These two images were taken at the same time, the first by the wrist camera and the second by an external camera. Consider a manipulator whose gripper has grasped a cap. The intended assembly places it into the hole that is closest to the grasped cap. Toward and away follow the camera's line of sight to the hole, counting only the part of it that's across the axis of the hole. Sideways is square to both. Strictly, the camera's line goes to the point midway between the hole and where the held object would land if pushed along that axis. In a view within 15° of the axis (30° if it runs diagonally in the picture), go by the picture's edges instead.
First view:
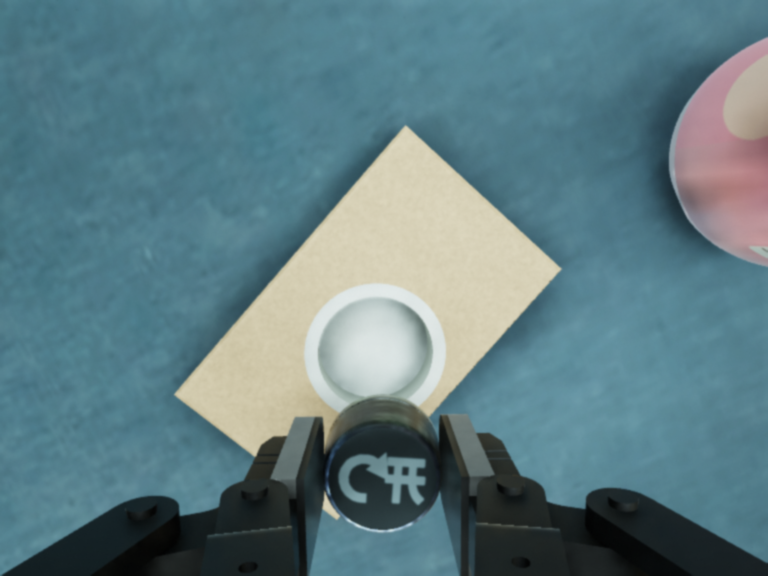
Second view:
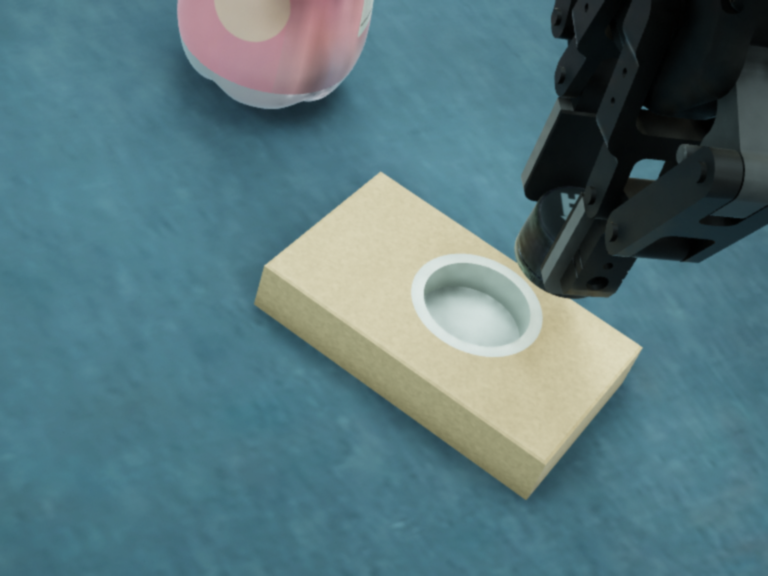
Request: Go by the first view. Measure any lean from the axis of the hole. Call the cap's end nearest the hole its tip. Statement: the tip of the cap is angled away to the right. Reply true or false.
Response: true

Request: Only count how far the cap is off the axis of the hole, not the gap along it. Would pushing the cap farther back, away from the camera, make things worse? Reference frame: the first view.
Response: Yes

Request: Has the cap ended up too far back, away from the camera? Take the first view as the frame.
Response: Yes
